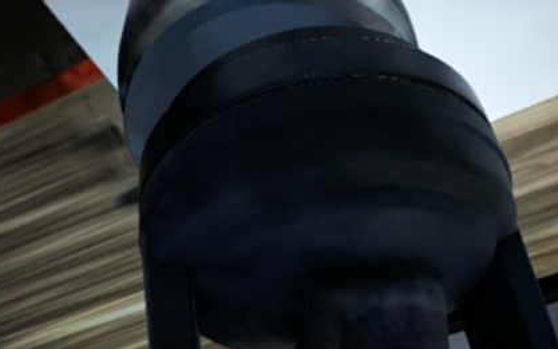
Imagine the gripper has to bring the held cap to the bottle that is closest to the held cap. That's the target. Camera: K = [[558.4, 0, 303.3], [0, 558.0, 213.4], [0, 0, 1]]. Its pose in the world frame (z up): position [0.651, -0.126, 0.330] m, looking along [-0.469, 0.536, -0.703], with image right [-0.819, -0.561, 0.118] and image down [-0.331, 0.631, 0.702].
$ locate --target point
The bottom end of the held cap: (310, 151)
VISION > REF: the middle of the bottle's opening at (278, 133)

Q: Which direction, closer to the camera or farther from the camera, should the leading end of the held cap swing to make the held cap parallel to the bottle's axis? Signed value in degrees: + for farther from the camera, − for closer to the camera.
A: 10.2

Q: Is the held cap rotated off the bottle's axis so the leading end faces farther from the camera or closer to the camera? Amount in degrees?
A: Closer, 10.2°

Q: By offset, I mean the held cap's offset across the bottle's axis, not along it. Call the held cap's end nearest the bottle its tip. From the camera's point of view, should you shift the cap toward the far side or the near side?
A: The far side

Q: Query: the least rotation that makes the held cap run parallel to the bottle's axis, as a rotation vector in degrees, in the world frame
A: [7, 7, 0]

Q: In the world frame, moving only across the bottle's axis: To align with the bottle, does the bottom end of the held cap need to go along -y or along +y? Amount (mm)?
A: +y, 8.6 mm

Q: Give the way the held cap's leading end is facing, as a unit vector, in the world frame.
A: [0.13, -0.12, -0.98]

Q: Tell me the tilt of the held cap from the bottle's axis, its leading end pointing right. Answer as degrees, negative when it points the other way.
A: -0.8

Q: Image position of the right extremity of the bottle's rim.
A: (411, 110)

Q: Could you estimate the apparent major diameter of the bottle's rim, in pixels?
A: 271 px

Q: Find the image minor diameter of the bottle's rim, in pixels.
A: 221 px

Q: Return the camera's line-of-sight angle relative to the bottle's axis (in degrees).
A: 36.9°

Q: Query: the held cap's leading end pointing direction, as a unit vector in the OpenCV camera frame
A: [-0.15, -0.81, 0.57]

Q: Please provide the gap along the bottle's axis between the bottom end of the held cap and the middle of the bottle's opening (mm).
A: 16.3 mm

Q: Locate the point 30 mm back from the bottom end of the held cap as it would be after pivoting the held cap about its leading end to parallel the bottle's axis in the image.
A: (329, 246)

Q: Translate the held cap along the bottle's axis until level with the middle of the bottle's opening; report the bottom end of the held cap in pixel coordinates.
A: (302, 111)
